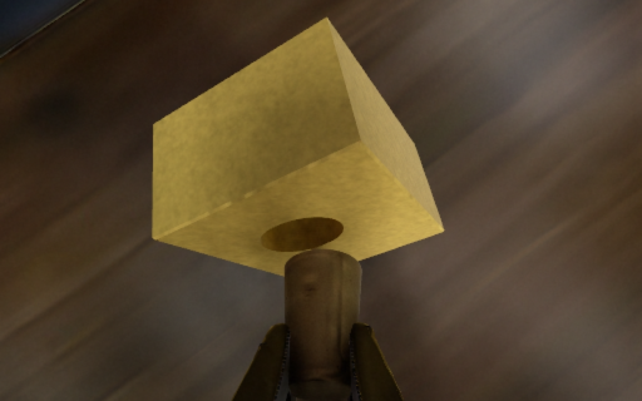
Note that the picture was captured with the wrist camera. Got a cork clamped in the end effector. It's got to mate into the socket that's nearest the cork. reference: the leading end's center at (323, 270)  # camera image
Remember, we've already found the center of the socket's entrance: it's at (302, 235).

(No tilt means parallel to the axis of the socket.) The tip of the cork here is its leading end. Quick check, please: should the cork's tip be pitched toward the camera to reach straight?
Yes
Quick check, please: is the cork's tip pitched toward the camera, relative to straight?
No
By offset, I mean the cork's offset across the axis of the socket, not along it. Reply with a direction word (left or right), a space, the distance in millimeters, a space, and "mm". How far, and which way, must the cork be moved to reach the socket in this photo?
left 3.9 mm
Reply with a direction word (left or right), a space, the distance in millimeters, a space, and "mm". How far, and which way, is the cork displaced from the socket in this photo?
right 3.9 mm
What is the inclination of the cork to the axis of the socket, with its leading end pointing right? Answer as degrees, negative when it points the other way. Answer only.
10.7
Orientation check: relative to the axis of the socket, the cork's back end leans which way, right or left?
Left
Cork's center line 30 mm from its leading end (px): (320, 387)
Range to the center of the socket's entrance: 11.3 cm
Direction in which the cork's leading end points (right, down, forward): [0.02, -0.75, 0.66]
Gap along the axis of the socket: 10.8 mm
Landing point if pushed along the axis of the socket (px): (316, 233)
